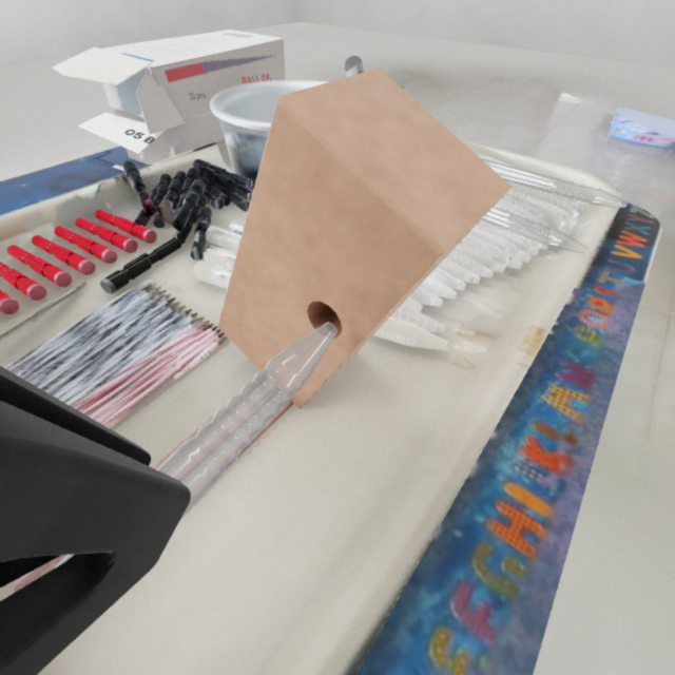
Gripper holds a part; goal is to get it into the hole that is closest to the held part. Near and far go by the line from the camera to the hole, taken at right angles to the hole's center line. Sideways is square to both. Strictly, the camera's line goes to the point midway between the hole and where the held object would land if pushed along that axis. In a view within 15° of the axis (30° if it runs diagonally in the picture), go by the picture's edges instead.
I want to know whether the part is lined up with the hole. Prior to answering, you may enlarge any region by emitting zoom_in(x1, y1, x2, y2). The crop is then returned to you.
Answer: zoom_in(260, 230, 430, 400)
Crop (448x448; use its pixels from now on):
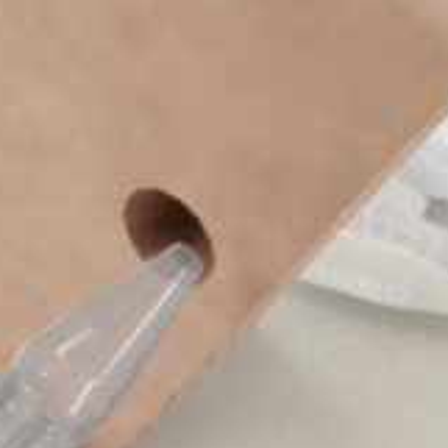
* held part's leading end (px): (187, 258)
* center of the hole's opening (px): (168, 238)
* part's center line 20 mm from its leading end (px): (47, 401)
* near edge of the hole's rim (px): (194, 214)
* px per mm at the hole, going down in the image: 9.8
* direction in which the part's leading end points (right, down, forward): [0.58, -0.62, 0.53]
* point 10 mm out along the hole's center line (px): (104, 292)
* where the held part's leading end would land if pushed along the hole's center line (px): (217, 231)
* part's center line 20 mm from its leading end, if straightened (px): (42, 385)
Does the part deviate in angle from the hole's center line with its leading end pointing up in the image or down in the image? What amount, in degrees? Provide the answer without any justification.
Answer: up, 4 degrees
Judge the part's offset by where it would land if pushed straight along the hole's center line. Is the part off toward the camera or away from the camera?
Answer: toward the camera
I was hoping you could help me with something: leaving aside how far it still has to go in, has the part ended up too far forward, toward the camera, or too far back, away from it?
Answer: forward
